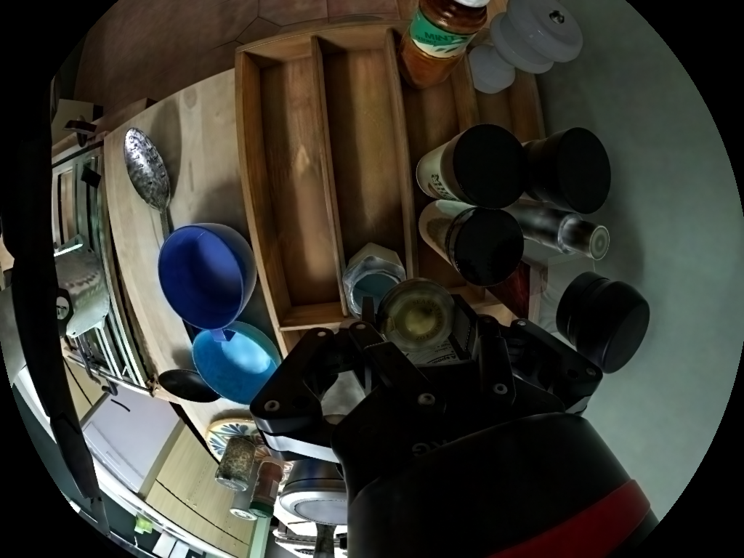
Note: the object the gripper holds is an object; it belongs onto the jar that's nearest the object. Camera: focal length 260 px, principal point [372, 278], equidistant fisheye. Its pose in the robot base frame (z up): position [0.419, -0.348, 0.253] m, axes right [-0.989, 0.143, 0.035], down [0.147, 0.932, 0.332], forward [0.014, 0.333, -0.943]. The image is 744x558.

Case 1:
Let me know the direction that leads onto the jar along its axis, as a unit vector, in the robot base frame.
[0.00, 0.00, -1.00]
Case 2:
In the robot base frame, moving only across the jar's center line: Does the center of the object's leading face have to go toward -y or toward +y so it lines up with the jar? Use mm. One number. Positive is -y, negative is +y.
3.2
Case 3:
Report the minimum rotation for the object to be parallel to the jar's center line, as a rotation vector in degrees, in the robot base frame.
[-3, 1, 0]
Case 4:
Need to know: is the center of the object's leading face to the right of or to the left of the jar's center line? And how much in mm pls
Right, 21.8 mm
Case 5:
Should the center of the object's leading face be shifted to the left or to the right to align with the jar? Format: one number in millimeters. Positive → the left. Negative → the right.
21.8
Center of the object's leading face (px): [416, 315]
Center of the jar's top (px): [378, 300]
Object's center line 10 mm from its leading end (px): [419, 322]
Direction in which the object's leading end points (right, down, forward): [-0.04, -0.27, 0.96]
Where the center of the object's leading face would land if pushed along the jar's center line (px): [409, 299]
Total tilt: 3.5 degrees
